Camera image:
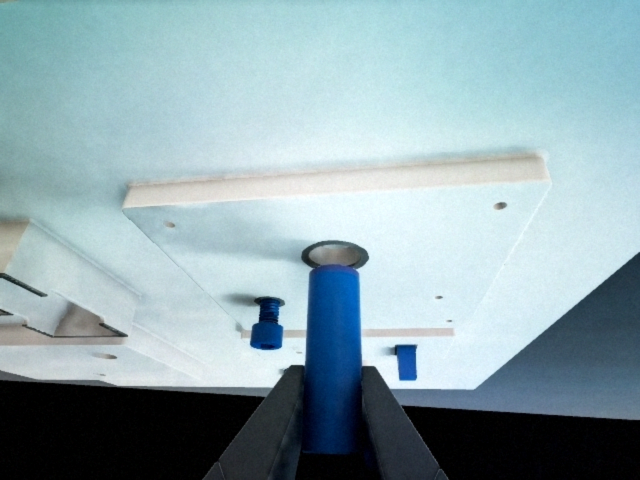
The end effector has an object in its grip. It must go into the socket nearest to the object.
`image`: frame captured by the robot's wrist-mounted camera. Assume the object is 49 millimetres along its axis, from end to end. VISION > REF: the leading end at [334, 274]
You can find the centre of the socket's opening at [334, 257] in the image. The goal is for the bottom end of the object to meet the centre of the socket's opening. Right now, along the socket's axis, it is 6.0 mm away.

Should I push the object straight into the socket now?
Yes. It's lined up and straight, so push it straight in.
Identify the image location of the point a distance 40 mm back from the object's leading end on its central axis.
[332, 412]
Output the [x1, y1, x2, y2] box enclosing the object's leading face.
[308, 263, 359, 283]
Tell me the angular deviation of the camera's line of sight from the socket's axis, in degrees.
62°
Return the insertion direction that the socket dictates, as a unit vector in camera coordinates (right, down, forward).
[0.03, -0.86, 0.51]
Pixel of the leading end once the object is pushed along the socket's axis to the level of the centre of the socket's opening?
[334, 257]
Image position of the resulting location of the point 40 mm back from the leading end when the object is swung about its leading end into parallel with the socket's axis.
[332, 412]
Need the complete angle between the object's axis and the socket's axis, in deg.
2°
